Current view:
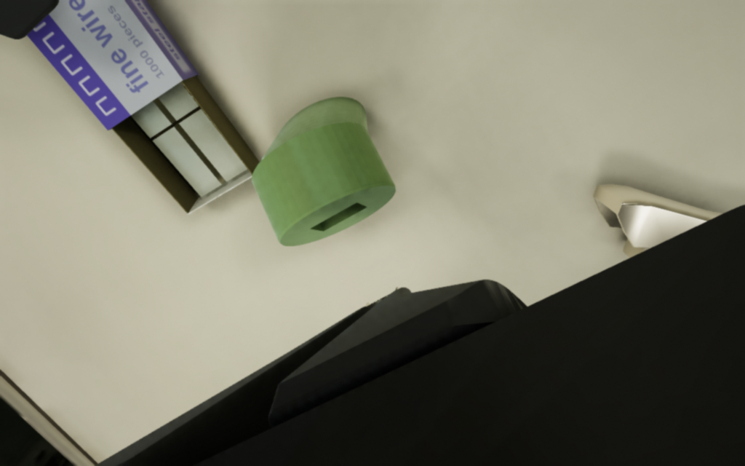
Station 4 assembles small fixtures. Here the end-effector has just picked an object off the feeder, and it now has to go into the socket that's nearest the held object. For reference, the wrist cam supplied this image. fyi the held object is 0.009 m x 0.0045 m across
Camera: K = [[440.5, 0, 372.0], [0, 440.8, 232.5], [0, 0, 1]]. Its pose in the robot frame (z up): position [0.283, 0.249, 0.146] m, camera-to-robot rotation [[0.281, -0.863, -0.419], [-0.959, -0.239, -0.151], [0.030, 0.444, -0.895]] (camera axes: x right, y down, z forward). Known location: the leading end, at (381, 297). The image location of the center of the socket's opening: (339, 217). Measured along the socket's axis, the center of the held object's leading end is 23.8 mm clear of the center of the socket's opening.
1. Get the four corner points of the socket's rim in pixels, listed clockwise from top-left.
(309, 228), (356, 202), (367, 207), (323, 231)
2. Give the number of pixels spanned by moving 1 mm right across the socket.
3.8
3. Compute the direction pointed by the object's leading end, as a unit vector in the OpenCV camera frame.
[-0.48, -0.87, -0.02]
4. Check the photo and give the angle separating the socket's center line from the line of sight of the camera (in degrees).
76°
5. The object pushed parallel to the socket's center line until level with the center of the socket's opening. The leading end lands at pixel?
(340, 212)
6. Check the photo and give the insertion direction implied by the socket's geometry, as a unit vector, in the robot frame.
[0.57, 0.60, -0.56]
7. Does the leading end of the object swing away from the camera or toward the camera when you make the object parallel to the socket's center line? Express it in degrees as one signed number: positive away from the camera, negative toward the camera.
11
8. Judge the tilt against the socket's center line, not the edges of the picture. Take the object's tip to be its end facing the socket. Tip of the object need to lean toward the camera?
No
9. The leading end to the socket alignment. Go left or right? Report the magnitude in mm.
left, 0.9 mm
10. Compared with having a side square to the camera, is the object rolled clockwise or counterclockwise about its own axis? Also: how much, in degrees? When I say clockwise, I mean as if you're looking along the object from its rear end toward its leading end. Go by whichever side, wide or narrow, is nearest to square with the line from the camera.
counterclockwise, 13°
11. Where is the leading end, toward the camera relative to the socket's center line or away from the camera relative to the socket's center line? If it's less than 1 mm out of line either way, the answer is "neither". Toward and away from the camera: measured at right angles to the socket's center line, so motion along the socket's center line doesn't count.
toward
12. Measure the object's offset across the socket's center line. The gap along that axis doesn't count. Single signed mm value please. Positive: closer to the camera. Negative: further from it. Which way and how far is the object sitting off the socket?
4.2
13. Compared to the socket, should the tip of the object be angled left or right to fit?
Right.
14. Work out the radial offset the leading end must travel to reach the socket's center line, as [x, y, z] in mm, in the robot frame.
[-2.9, -0.2, -3.2]
